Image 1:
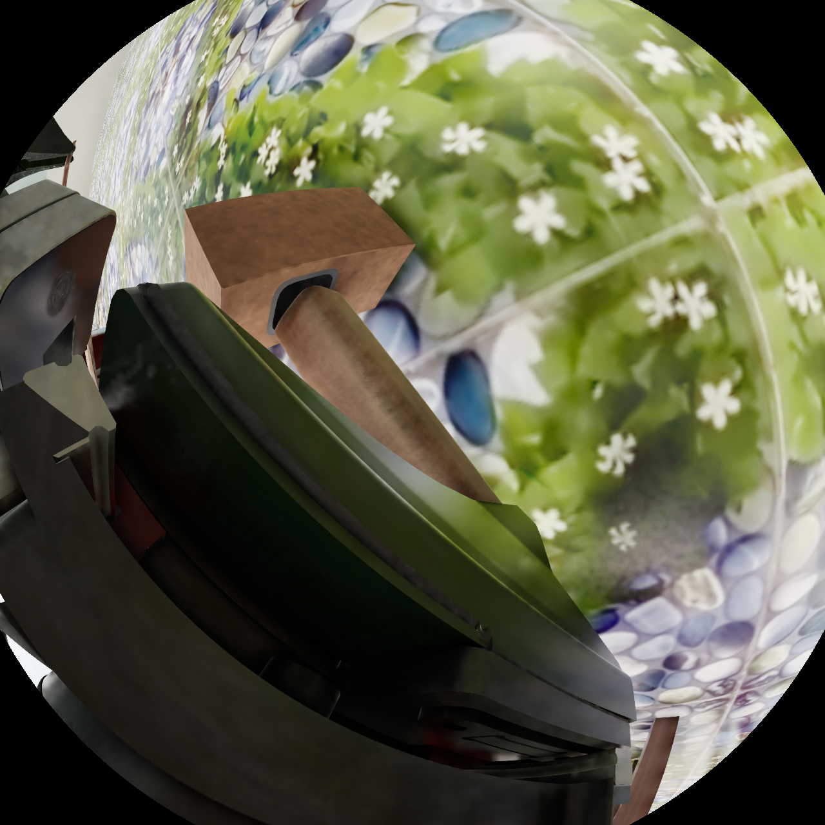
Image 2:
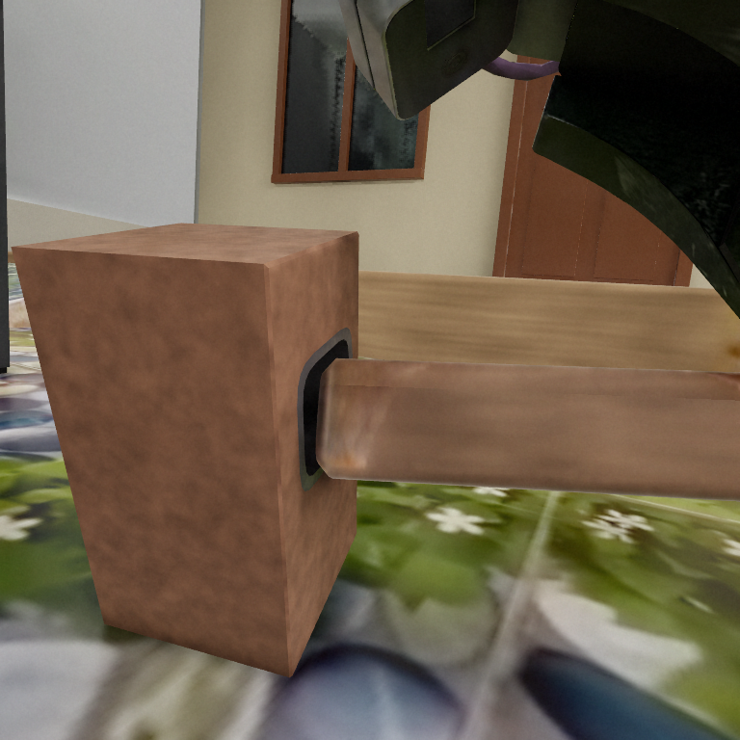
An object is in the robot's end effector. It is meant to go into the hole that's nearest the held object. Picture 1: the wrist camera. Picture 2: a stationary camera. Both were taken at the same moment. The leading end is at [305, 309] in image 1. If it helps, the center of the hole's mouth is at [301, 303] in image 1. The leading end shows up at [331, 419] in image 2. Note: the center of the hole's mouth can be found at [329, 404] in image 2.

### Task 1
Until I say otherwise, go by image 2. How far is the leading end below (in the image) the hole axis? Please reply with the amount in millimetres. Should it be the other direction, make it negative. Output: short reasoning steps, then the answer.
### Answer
Leading end at [331, 419], hole at [329, 404]
Gap along the axis ≈ 1.8 mm
Pushed straight in, it lands at [323, 418]
Its miss has a component of 14.9 px toward the bottom of the picture
Scale that way ≈ 4.27 px/mm
Offset = 14.9 / 4.27 = 3.5 mm
=> 3.5
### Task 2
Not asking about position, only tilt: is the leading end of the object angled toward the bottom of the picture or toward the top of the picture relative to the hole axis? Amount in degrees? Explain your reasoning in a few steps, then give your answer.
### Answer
Leading end at [331, 419]
50 mm back along its center line: [557, 428]
If it were straight, that would be at [559, 452]
The difference has a component of 24.5 px toward the top of the picture
At about 4.77 px/mm, that's 24.5 / 4.77 = 5.1 mm
Its back end leans asin(5.1 / 50) = 6° that way, so its leading end points toward the bottom of the picture
=> Down, 6 deg
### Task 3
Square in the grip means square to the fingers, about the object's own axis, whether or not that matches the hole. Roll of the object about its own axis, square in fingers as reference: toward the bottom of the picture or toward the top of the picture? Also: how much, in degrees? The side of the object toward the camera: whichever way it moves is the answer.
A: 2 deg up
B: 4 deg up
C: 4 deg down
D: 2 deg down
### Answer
B
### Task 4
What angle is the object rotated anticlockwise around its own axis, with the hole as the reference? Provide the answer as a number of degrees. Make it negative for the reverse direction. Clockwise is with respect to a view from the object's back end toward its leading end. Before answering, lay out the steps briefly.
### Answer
Across its leading end, its midline runs from [328, 470] to [334, 370]
Matched to the hole, that would run from [334, 462] to [327, 372]
So it's rolled about 31° clockwise
=> -31
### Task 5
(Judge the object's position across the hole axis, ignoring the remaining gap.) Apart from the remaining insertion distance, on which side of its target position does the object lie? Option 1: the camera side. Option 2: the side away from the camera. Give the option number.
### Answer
1
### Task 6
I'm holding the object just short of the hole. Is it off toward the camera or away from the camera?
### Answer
It's off toward the camera.
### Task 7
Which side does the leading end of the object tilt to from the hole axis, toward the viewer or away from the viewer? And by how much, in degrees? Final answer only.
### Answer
Toward, 4 deg
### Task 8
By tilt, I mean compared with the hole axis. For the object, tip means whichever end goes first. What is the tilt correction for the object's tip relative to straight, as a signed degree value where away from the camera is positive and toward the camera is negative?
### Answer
+4°
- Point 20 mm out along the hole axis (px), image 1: [325, 337]
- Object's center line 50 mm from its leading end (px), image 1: [367, 397]
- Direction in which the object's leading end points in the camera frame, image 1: [-0.59, -0.79, 0.17]
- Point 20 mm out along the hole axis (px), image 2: [411, 415]
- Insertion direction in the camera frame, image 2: [-0.96, -0.11, 0.24]
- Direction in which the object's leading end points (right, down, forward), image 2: [-0.99, -0.02, 0.17]
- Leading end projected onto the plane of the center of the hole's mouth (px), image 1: [303, 307]
